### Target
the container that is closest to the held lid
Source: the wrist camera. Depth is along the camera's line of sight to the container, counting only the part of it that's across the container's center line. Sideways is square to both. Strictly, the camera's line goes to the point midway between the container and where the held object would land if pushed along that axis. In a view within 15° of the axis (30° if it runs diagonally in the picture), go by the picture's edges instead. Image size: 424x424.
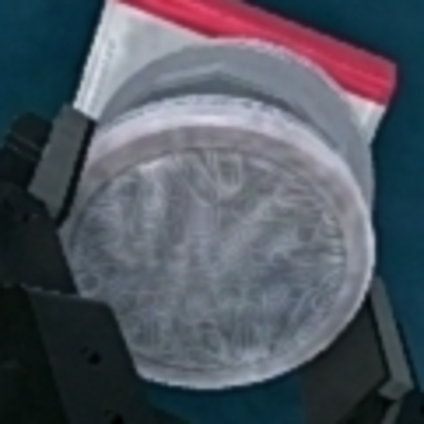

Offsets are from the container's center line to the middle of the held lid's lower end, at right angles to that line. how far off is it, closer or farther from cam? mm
farther, 3.5 mm

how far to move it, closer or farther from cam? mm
closer, 3.5 mm

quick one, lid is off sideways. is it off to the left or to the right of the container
to the right

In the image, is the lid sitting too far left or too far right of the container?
Right

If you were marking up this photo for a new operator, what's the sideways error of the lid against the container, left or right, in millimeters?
Right, 1.8 mm

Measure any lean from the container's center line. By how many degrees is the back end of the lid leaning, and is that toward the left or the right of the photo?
14°, toward the right.

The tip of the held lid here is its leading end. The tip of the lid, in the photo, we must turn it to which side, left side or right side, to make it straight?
right

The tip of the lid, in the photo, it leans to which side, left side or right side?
left
